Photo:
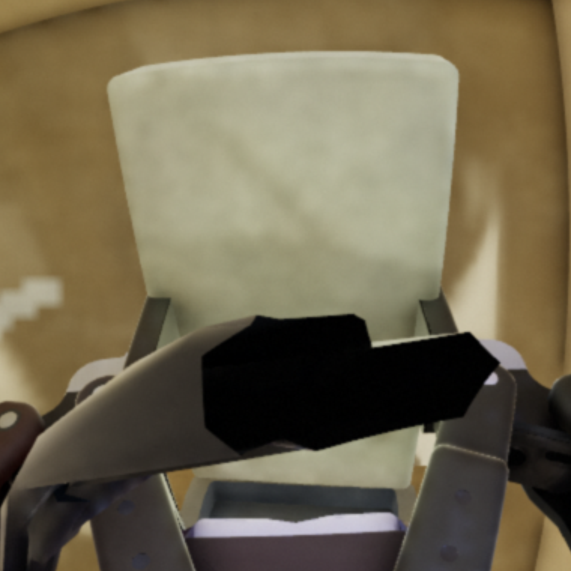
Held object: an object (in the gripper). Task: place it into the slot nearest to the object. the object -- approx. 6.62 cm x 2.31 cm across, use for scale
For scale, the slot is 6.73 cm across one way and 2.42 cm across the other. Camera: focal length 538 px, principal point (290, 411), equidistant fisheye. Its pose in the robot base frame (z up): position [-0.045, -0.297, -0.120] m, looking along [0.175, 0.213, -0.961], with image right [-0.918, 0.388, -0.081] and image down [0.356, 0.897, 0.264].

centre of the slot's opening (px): (298, 511)
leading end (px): (302, 458)
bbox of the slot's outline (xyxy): [193, 480, 399, 545]
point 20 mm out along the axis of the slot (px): (295, 471)
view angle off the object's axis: 42°
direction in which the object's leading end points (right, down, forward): [0.05, 0.73, 0.68]
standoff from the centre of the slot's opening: 22.0 mm
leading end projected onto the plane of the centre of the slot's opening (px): (304, 503)
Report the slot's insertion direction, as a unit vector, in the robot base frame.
[0.34, 0.84, -0.43]
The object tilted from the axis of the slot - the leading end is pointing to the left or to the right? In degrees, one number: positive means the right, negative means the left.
0
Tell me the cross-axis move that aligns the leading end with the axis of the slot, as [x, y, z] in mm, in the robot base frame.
[2.5, 0.7, 3.3]
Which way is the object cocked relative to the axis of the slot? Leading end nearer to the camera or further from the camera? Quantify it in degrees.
further, 2°
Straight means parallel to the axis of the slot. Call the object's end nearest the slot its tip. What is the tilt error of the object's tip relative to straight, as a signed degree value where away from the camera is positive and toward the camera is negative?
+2°
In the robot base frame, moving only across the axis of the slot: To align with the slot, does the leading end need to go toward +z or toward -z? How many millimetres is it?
+z, 3.3 mm
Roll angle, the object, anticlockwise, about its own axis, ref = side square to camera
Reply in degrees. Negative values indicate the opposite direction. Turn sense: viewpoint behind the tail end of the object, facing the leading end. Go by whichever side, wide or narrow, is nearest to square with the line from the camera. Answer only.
-8
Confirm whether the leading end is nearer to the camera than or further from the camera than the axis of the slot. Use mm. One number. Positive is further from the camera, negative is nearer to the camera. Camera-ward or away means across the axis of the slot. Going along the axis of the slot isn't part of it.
3.4
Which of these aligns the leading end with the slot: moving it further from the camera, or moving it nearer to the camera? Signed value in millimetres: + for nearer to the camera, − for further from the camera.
3.4
